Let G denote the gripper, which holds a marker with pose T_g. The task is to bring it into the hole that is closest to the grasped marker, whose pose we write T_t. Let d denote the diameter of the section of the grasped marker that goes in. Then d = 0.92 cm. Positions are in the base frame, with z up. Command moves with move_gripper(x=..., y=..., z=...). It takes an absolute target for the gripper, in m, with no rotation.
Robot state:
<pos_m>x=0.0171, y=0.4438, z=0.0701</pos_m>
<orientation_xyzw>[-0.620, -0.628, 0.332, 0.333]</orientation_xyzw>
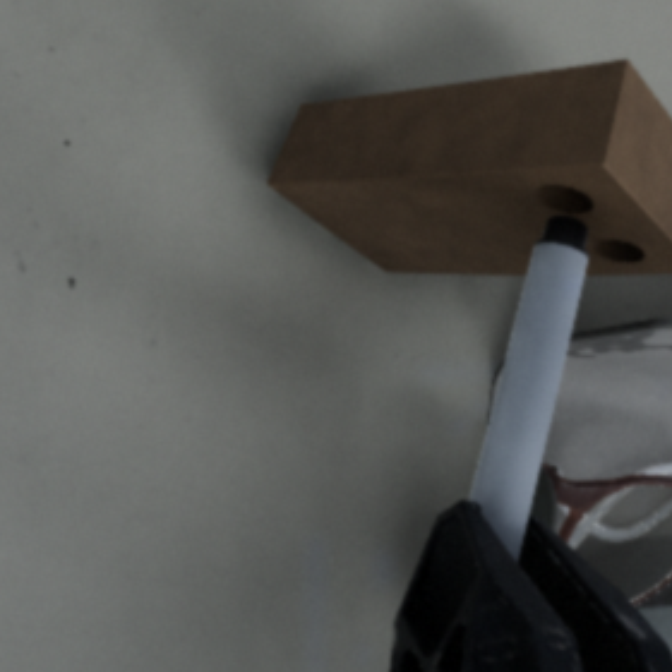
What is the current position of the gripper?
x=0.0171, y=0.4438, z=0.0701
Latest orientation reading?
[-0.620, -0.628, 0.332, 0.333]
